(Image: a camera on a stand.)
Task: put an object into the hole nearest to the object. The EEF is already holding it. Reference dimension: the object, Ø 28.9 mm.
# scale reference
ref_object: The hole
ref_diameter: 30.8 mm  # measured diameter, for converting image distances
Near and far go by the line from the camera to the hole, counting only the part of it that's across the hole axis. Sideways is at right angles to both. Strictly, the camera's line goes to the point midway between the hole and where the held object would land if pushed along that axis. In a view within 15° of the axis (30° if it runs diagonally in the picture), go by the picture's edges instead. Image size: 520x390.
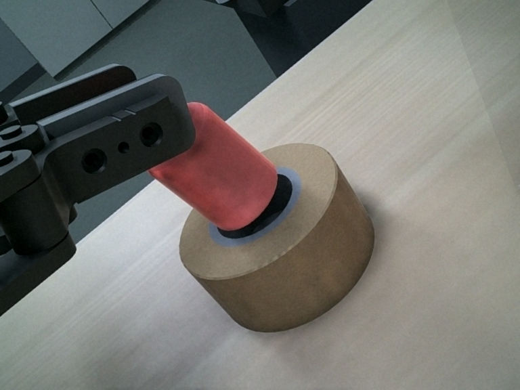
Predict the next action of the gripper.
Swing the object's back end 11° to the right and 4° further from the camera, pivoting on its leading end. Then push it straight in.
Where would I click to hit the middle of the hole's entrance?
(253, 204)
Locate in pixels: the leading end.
(245, 195)
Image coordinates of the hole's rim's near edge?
(268, 224)
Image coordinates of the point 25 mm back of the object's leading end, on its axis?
(195, 154)
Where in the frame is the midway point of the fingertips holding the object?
(137, 108)
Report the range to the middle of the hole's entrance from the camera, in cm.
20.7 cm
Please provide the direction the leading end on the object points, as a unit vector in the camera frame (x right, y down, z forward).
[0.63, 0.52, 0.58]
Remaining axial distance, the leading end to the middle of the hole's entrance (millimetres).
5.5 mm
